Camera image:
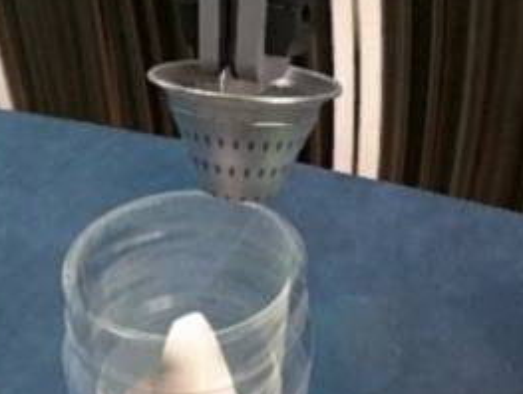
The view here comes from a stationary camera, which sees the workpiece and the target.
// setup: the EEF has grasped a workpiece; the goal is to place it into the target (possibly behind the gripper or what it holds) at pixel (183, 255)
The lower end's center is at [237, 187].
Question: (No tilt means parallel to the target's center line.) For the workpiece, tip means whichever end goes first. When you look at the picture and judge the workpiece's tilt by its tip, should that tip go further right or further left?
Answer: The tip should go further right.
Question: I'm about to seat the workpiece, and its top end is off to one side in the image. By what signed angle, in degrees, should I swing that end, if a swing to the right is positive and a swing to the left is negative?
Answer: -8°
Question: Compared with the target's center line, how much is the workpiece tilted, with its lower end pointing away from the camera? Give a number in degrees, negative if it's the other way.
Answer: -12
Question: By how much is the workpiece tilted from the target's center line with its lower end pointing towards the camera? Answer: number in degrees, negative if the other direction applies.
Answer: 12
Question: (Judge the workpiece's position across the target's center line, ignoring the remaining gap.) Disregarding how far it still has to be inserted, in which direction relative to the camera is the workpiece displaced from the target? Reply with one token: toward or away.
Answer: away
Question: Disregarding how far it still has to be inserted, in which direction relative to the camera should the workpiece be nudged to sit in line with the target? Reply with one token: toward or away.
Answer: toward
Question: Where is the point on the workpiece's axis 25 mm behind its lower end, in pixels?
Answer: [245, 85]
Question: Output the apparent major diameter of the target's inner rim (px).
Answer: 217 px
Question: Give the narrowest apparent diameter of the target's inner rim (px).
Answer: 138 px
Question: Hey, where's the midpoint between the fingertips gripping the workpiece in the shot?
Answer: [247, 43]
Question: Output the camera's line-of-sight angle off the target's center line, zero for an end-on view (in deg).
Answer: 52°
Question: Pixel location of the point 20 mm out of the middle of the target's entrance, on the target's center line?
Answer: [177, 178]
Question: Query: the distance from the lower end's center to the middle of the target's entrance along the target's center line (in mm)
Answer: 3.0 mm
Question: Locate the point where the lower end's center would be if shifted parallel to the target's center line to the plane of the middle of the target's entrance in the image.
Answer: [238, 197]
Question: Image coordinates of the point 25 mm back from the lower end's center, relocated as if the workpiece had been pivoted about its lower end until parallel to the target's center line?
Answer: [232, 92]
